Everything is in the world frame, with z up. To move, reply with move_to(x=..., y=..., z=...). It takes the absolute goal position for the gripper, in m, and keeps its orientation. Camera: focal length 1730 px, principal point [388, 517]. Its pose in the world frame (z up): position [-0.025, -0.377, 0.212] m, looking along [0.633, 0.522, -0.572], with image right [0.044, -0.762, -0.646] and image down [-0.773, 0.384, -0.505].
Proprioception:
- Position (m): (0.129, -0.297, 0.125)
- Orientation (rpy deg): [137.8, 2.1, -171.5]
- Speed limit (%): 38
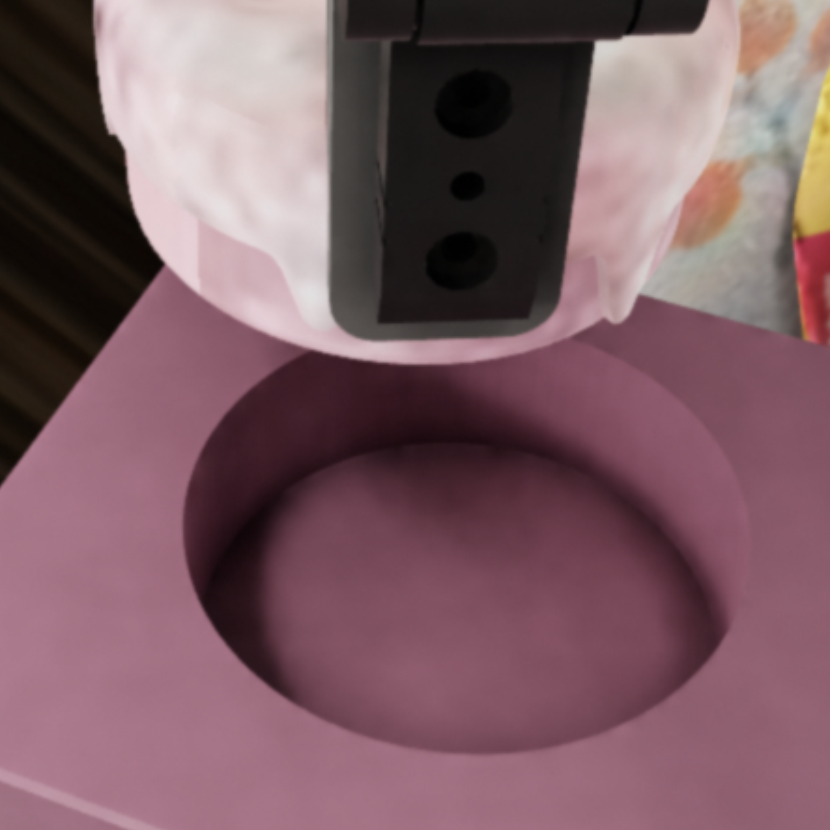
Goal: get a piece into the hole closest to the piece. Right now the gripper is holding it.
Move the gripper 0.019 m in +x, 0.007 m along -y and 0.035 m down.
move_to(x=0.148, y=-0.304, z=0.090)
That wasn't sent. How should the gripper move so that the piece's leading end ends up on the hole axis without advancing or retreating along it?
move_to(x=0.110, y=-0.304, z=0.119)
